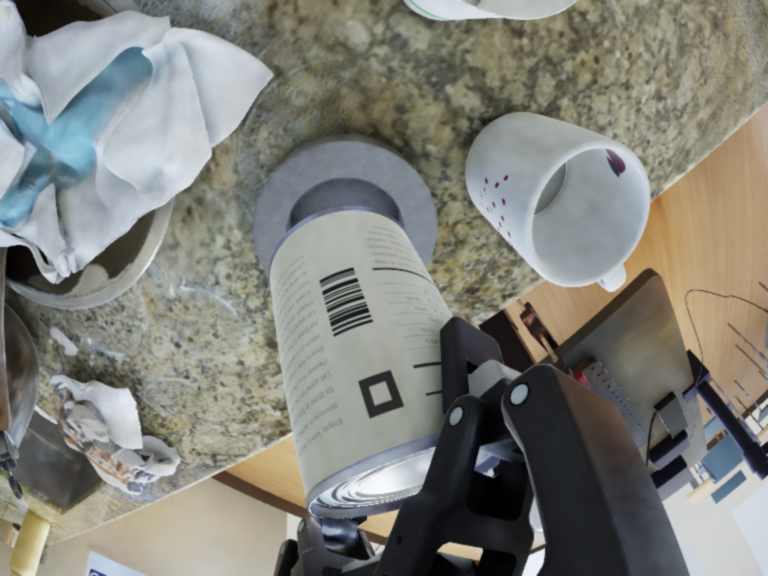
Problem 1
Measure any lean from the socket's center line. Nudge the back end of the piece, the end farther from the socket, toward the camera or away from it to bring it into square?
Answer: Toward the camera
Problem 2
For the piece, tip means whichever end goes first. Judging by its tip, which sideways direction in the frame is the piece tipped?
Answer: Left
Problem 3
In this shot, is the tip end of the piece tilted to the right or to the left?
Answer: It's tilted to the left.
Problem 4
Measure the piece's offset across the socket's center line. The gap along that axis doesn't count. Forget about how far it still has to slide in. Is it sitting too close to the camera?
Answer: Yes
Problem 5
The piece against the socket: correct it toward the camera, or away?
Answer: away
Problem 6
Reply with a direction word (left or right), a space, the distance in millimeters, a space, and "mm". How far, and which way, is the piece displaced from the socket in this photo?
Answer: left 2.5 mm
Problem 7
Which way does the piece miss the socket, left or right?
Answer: left
